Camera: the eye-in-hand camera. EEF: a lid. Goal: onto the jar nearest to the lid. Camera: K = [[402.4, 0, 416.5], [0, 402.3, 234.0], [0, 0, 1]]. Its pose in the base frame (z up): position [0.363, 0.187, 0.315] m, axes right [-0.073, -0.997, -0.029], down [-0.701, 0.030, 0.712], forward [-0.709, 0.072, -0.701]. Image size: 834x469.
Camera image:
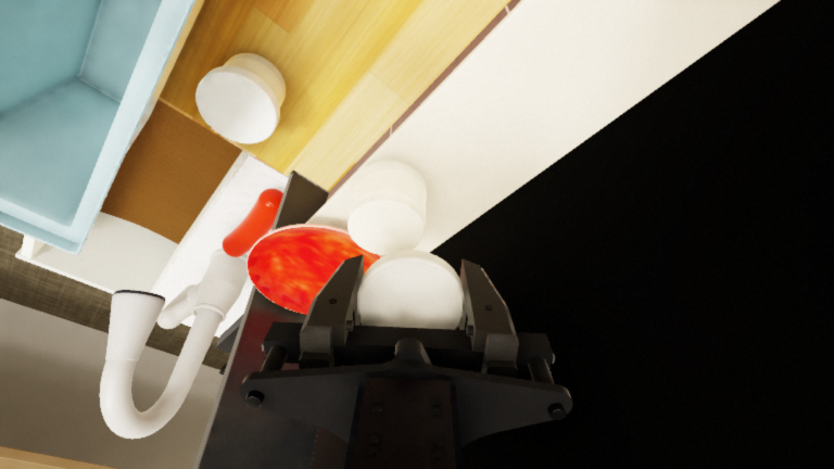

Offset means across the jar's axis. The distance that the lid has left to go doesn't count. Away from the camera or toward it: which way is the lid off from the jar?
toward

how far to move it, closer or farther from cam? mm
farther, 3.6 mm

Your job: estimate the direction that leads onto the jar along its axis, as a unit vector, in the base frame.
[0.00, 0.00, -1.00]

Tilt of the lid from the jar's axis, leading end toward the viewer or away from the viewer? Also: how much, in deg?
23° away

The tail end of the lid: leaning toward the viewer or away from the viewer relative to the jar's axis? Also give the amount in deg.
23° toward

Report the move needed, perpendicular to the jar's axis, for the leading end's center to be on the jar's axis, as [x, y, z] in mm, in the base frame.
[-1.3, 14.6, 0.0]
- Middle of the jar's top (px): [386, 230]
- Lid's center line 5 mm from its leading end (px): [410, 303]
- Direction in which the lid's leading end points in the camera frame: [0.01, -0.38, 0.93]
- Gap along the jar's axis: 42.3 mm
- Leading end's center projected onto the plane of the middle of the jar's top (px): [414, 227]
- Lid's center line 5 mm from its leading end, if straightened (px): [410, 306]
